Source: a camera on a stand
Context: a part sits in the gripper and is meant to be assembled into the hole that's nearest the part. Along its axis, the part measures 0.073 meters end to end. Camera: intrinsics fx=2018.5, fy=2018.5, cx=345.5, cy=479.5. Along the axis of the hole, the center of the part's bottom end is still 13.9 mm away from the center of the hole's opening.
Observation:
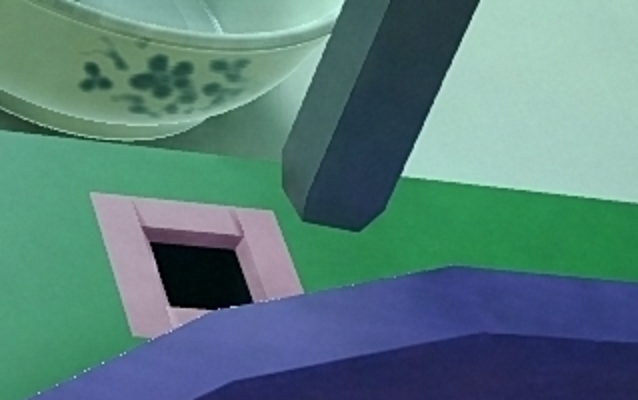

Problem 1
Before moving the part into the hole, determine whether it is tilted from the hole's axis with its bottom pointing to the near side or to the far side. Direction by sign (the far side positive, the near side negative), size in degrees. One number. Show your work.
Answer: Bottom at (320, 211)
20 mm back along its center line: (387, 55)
If it were straight, that would be at (386, 72)
The difference has a component of 19.7 px to the far side
At about 4.81 px/mm, that's 19.7 / 4.81 = 4.1 mm
Its top leans asin(4.1 / 20) = 12° that way, so its bottom points to the near side
So: -12

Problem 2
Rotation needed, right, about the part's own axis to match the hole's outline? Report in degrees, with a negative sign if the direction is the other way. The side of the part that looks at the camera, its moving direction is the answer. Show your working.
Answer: Across its bottom, its midline runs from (287, 204) to (352, 217)
Matched to the hole, that would run from (287, 205) to (352, 217)
So it's rolled about 2° left
So: 2

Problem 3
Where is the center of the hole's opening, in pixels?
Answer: (206, 270)

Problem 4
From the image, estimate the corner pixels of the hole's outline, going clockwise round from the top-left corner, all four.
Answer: (145, 229), (241, 238), (268, 311), (169, 303)

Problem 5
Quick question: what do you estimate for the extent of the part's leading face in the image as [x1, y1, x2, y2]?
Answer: [275, 185, 364, 237]

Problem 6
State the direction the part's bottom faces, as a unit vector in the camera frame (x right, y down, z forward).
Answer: [-0.37, 0.78, 0.50]

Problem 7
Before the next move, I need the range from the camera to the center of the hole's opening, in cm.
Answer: 24.0 cm

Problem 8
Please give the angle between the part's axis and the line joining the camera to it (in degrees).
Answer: 67°

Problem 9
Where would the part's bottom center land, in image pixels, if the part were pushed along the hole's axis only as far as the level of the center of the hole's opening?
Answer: (278, 298)

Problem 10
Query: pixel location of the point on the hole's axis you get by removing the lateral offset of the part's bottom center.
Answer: (245, 181)
